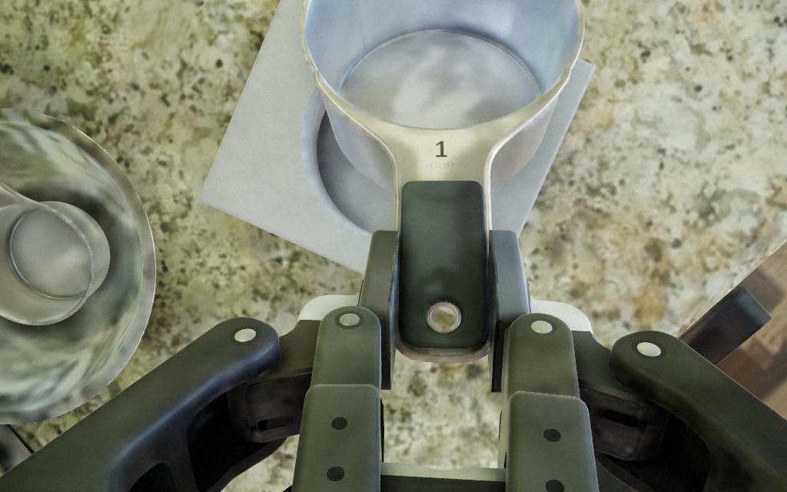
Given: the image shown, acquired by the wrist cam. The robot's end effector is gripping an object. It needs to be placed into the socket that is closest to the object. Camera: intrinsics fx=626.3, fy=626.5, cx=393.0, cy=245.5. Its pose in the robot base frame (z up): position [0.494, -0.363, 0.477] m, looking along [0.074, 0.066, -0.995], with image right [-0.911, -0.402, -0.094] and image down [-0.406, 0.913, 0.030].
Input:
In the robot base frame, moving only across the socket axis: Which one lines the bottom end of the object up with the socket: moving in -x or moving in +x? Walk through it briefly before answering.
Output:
Move right ≈ -15.8 mm, along [-0.91, -0.40, 0.00]
Move down in the image ≈ 8.1 mm, along [-0.40, 0.91, 0.00]
x: -15.8 × -0.91 + 8.1 × -0.4 = 11.1 mm
So: +x
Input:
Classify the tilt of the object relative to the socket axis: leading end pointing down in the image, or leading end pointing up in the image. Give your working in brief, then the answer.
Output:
Leading end at [438, 109]
50 mm back along its center line: [440, 6]
If it were straight, that would be at [434, 77]
The difference has a component of 76.9 px up in the image
At about 3.39 px/mm, that's 76.9 / 3.39 = 22.7 mm
Its top leans asin(22.7 / 50) = 27° that way, so its leading end points down in the image
So: down
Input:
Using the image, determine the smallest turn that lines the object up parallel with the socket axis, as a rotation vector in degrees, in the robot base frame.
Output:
[-25, -9, 0]
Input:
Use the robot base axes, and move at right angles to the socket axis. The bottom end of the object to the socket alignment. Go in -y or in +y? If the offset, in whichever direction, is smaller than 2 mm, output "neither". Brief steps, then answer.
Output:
Move right ≈ -15.8 mm, along [-0.91, -0.40, 0.00]
Move down in the image ≈ 8.1 mm, along [-0.40, 0.91, 0.00]
y: -15.8 × -0.4 + 8.1 × 0.91 = 13.7 mm
So: +y
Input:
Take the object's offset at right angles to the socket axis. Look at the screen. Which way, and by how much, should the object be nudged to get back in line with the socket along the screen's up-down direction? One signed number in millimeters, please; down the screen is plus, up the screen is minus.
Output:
+8.1 mm
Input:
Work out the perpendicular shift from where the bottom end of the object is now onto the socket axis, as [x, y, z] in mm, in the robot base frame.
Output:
[11.2, 13.8, 0.0]
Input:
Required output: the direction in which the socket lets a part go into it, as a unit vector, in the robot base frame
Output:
[0.00, 0.00, -1.00]
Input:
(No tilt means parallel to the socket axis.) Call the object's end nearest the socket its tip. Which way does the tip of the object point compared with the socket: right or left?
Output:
Left
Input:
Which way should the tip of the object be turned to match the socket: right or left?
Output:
Right
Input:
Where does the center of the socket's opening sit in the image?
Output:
[400, 140]
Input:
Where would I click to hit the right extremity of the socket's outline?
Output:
[504, 138]
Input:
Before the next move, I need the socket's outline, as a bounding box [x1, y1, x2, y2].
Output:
[300, 37, 504, 242]
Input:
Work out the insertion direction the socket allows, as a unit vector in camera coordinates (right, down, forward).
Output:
[0.09, -0.03, 1.00]
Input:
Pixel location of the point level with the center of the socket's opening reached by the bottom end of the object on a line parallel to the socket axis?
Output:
[439, 119]
